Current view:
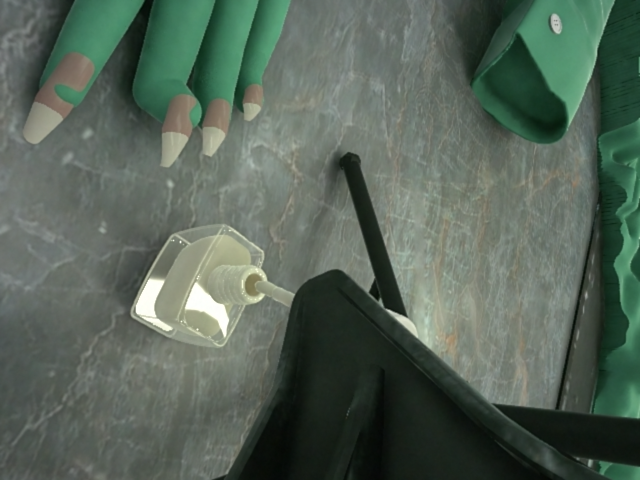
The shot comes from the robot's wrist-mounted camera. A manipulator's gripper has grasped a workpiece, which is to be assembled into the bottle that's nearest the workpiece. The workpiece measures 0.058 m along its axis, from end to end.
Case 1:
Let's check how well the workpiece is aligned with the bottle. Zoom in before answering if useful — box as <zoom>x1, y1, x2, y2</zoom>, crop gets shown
<zoom>220, 230, 320, 330</zoom>
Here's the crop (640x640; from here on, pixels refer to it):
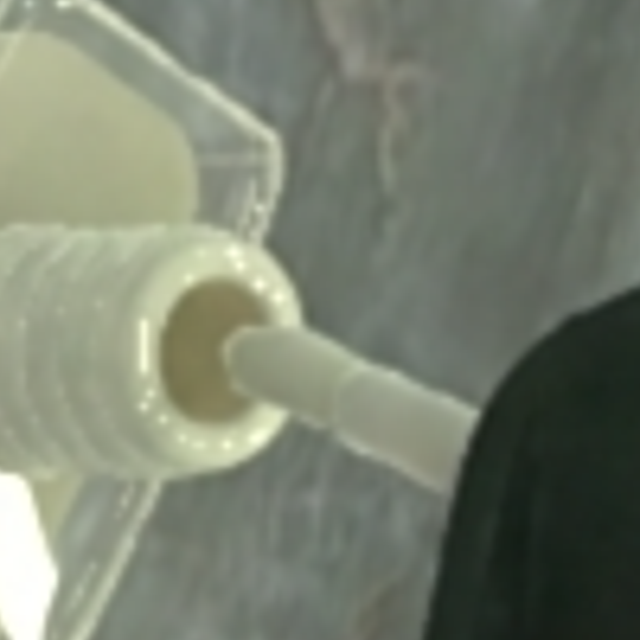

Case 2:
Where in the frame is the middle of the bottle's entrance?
[219, 352]

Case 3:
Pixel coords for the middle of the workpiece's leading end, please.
[244, 346]

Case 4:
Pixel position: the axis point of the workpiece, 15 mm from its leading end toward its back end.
[426, 435]

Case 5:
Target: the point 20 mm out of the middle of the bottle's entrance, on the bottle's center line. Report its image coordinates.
[525, 348]

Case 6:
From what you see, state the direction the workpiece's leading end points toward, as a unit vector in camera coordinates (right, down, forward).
[-0.59, -0.20, 0.78]

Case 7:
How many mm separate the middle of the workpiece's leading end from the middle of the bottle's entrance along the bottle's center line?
2.3 mm

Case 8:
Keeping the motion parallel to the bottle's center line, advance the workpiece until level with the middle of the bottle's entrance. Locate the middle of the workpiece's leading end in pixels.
[211, 346]

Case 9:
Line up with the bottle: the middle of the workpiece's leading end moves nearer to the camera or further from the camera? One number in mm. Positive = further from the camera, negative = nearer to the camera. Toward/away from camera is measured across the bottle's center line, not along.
+0.4

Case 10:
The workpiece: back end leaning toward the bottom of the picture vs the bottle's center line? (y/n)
yes

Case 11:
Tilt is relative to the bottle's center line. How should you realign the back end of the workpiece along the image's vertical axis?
Tilt it up

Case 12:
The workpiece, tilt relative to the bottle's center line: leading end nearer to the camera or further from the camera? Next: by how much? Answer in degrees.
further, 9°

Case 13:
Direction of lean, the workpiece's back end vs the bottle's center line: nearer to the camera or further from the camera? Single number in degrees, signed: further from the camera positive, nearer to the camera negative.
-9
